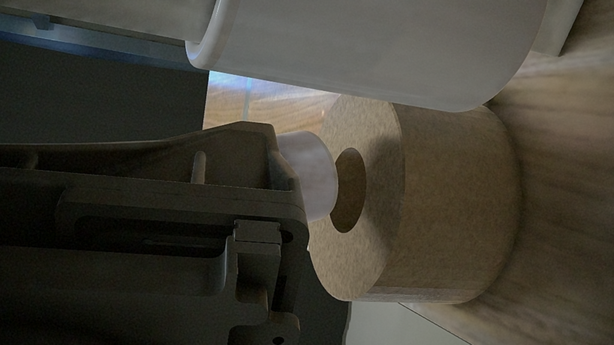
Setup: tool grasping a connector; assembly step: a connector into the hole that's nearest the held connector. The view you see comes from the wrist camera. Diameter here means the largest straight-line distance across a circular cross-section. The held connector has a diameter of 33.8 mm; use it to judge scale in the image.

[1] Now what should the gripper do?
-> Swing the connector's back end 16 degrees toward the top of the picture and 14 degrees away from the viewer, pivoting on its leading end. Move the connector 4.4 mm toward the bottom of the picture and 15.3 mm away from the viewer. Then push it straight in.
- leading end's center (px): (310, 174)
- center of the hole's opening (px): (345, 190)
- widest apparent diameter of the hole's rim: 86 px
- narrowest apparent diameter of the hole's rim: 37 px
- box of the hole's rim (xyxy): [328, 147, 366, 233]
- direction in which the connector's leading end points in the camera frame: [0.81, -0.18, 0.56]
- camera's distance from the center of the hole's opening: 23.6 cm
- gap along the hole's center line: 22.3 mm
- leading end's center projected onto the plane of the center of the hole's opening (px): (364, 181)
